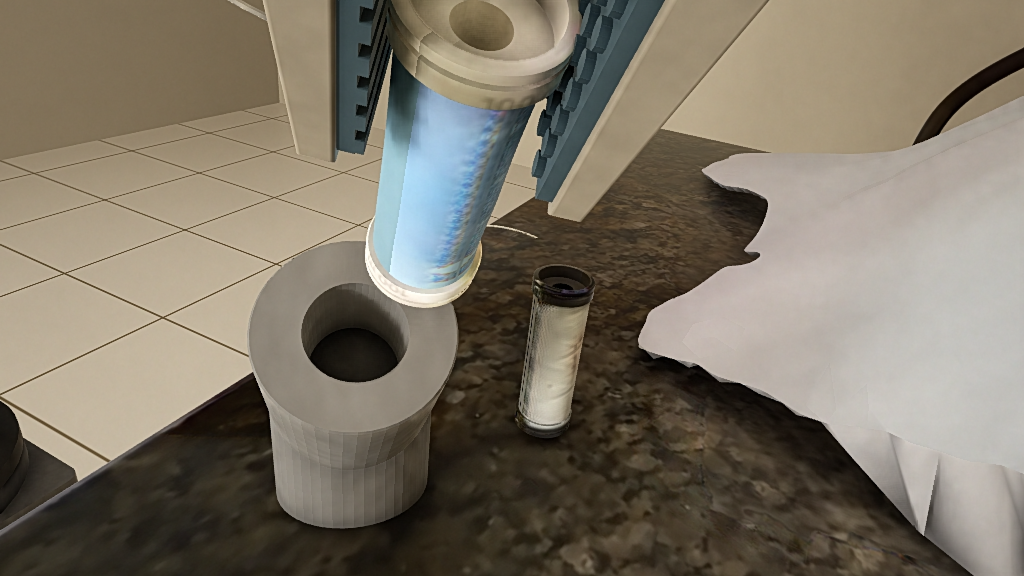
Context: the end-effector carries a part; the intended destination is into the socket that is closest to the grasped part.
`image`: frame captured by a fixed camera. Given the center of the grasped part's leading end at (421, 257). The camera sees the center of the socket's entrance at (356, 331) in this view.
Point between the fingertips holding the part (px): (461, 105)
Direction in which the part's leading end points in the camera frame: [-0.23, 0.40, 0.88]
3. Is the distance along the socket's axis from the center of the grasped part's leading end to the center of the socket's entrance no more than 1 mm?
No
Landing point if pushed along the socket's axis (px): (406, 317)
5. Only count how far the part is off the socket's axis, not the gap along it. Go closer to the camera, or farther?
Closer.
